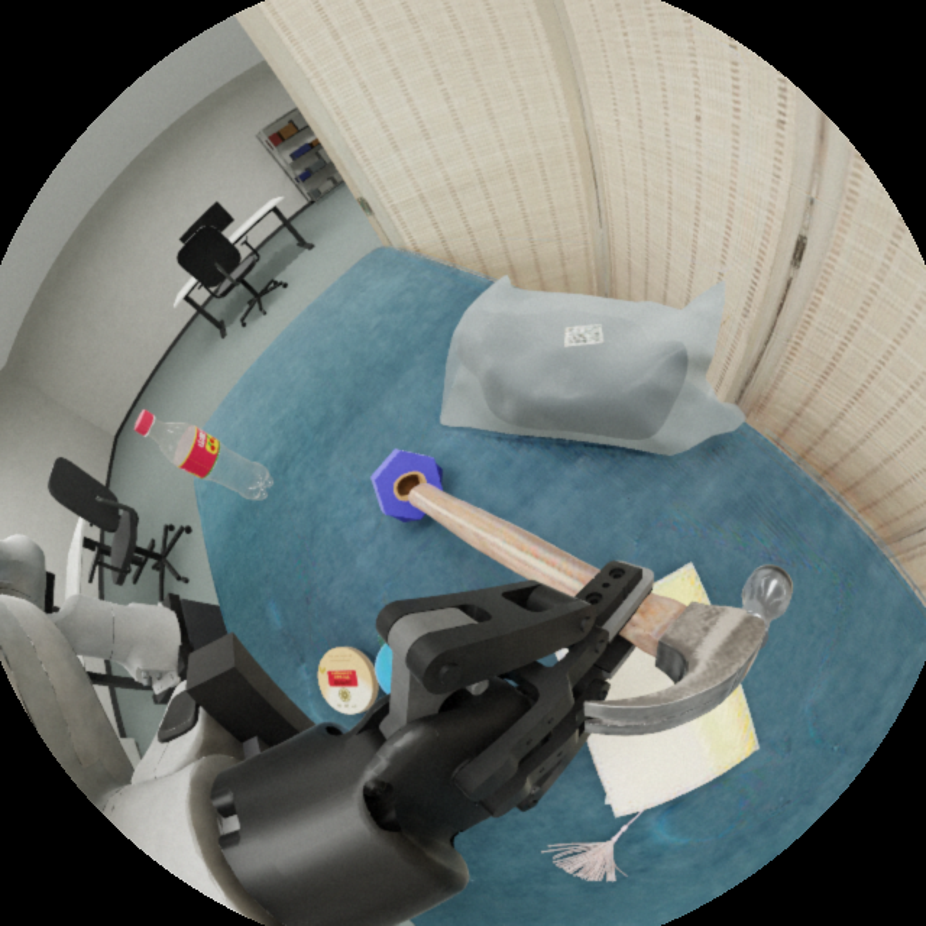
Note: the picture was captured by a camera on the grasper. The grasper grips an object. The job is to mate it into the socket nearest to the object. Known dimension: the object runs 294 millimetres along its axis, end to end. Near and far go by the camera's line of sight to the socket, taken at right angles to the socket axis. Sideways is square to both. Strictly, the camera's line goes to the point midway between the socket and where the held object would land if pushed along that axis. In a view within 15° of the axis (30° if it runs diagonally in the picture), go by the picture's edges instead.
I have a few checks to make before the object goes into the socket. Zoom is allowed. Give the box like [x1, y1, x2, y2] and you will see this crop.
[340, 420, 490, 570]
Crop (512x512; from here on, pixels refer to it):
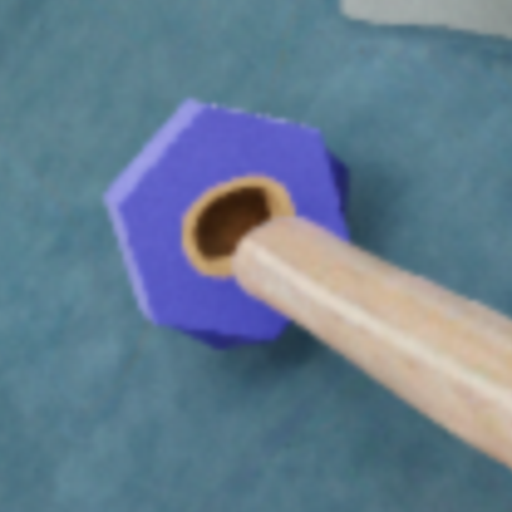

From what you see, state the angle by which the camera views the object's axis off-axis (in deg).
25.2°

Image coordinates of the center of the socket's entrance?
(239, 226)

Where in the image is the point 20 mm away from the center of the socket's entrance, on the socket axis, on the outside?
(264, 240)

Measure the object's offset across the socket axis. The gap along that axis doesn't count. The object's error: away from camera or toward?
Away from the camera.

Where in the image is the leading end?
(276, 255)

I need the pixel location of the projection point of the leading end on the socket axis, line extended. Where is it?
(262, 239)
